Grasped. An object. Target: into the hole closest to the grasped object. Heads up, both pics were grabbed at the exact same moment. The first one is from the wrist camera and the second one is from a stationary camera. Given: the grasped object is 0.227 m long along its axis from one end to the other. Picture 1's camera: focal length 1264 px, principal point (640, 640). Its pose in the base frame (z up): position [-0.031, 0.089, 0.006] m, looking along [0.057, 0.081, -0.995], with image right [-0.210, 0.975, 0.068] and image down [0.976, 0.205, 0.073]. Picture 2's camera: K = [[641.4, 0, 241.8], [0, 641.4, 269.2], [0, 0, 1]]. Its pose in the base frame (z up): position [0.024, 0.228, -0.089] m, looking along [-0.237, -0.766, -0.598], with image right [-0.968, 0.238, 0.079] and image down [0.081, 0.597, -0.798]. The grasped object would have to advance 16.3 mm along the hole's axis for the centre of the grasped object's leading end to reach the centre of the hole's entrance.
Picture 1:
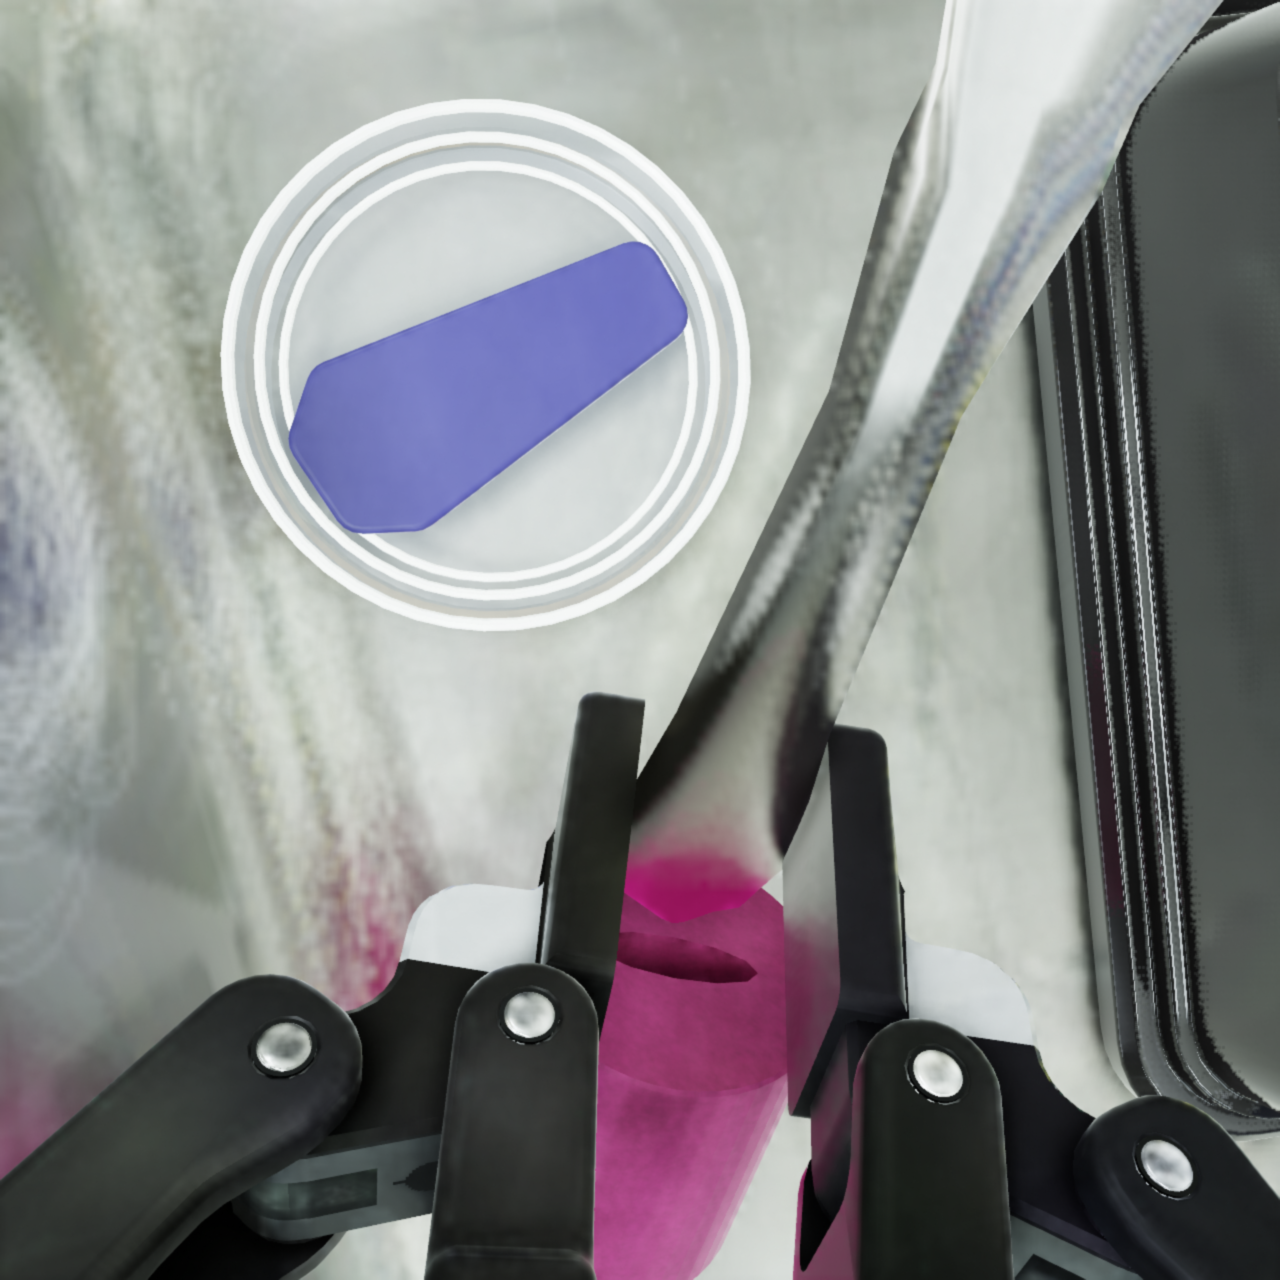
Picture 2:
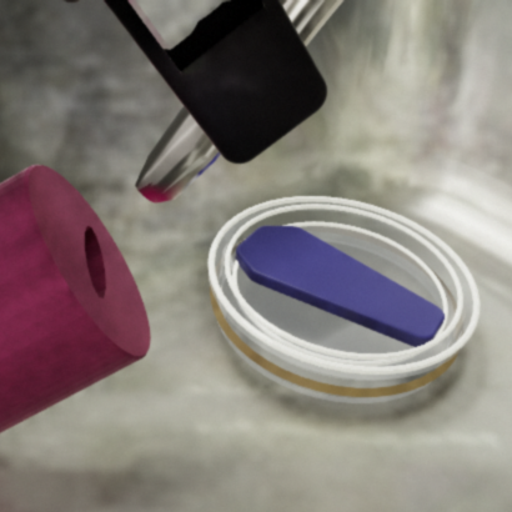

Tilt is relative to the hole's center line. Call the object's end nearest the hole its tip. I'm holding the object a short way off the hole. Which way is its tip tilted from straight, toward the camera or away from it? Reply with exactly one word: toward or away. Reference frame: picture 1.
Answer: away
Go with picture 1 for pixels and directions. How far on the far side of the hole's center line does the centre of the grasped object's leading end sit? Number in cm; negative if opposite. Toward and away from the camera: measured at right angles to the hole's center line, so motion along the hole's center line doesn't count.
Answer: -0.64
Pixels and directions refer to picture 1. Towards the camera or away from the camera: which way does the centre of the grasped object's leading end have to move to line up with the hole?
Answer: away
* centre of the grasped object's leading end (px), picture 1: (674, 901)
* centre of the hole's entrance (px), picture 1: (674, 957)
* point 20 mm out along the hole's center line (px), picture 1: (708, 857)
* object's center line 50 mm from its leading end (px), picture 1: (763, 704)
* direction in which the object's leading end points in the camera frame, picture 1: [-0.16, 0.56, 0.81]
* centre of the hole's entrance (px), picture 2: (95, 260)
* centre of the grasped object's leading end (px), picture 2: (146, 193)
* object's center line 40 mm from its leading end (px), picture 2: (279, 37)
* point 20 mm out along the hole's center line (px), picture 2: (178, 214)
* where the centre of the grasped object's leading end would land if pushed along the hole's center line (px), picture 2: (78, 230)
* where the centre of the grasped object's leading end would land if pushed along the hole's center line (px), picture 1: (647, 983)
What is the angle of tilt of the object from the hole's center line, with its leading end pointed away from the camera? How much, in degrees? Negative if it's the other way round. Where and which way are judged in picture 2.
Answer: +10
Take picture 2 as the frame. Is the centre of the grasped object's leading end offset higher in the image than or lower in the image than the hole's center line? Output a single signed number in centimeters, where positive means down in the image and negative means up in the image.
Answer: -0.69
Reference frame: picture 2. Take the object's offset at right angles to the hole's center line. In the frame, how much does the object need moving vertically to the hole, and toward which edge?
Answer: 6.9 mm, toward the bottom edge
